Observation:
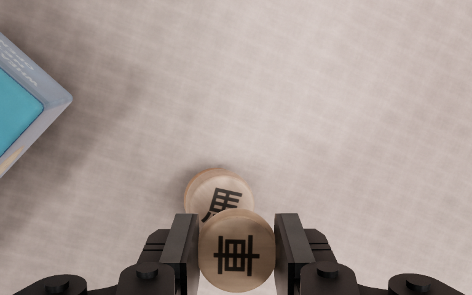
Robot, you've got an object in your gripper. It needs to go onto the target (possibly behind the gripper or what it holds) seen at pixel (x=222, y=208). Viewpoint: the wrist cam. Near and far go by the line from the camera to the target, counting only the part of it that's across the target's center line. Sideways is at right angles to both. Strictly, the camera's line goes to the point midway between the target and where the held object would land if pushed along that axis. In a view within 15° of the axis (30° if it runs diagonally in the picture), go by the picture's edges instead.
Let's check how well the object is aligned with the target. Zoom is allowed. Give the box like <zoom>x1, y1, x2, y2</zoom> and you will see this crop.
<zoom>150, 105, 340, 295</zoom>
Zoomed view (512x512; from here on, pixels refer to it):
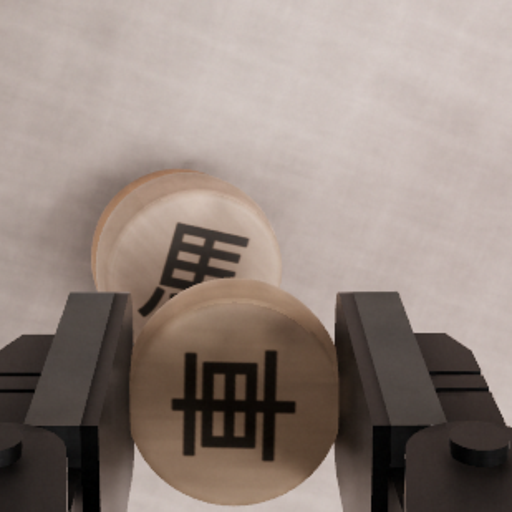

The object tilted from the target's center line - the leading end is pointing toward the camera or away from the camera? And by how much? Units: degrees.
10° away

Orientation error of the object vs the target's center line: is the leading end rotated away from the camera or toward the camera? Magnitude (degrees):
10° away

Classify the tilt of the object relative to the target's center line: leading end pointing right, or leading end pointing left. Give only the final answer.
right

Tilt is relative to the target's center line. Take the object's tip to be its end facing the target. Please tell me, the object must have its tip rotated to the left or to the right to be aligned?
To the left.

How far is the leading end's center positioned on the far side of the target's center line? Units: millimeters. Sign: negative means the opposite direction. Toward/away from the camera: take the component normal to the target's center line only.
+4.1
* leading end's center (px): (234, 375)
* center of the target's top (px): (195, 278)
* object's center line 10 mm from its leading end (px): (234, 404)
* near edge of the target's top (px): (153, 202)
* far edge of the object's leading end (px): (280, 463)
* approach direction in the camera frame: [-0.22, -0.22, 0.95]
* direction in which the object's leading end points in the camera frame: [0.00, -0.14, 0.99]
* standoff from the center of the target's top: 22.3 mm
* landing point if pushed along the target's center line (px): (198, 309)
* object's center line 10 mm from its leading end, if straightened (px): (253, 410)
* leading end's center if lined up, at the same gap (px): (231, 340)
